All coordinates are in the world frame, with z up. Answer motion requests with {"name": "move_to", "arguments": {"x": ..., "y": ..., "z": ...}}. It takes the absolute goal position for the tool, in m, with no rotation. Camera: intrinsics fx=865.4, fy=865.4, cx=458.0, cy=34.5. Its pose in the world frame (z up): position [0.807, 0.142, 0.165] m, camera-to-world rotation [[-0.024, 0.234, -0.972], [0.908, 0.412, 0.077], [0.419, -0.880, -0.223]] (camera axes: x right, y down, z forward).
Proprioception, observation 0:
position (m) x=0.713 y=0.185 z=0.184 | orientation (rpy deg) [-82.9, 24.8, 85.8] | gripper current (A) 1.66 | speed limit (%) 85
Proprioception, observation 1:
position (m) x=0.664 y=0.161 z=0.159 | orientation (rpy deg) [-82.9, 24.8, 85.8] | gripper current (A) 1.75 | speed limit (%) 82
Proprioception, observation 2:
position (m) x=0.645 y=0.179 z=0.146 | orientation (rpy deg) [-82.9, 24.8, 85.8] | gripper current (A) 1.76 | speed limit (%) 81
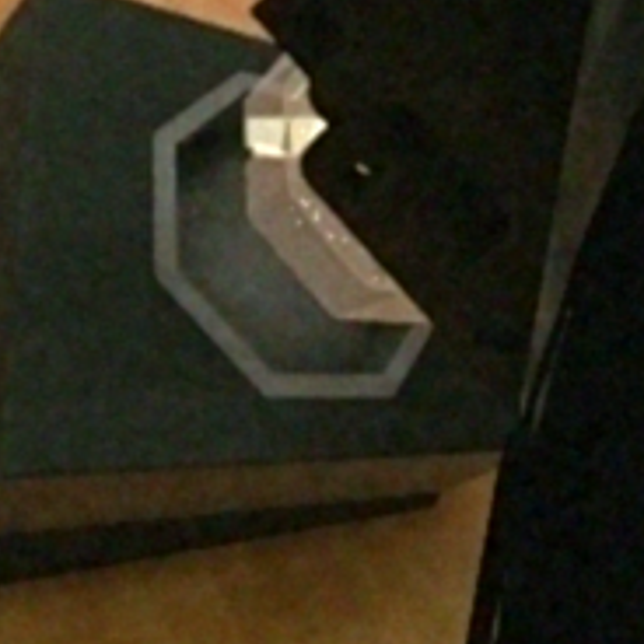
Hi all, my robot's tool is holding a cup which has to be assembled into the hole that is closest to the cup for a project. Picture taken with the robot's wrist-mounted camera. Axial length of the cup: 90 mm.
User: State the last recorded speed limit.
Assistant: 81%

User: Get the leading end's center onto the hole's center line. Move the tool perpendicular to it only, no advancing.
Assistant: {"name": "move_to", "arguments": {"x": 0.650, "y": 0.177, "z": 0.145}}

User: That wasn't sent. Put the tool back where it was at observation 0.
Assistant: {"name": "move_to", "arguments": {"x": 0.713, "y": 0.185, "z": 0.184}}
